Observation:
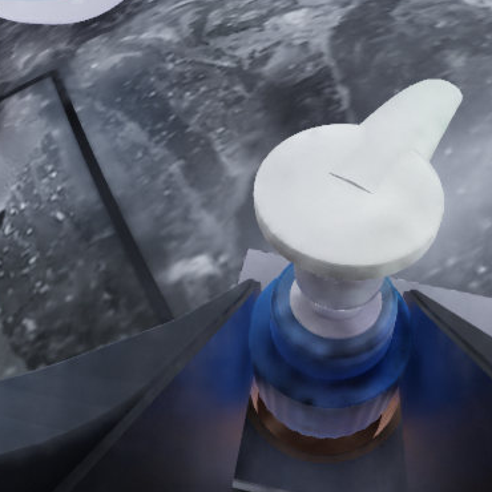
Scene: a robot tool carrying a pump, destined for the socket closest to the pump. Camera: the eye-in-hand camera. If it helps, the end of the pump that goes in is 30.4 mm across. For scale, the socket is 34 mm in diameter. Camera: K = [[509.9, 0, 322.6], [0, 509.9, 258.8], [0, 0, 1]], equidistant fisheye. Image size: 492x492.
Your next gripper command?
Tilt the pump's upper end 6° towards the camera, pivoting on its bottom. Then push it straight in.
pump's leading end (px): [326, 371]
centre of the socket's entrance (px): [326, 378]
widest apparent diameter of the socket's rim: 152 px
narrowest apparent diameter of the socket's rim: 144 px
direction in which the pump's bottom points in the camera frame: [-0.04, 0.57, 0.82]
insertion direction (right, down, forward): [-0.06, 0.48, 0.87]
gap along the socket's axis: 4.7 mm
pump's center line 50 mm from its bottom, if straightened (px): [352, 257]
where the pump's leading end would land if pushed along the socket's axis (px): [325, 377]
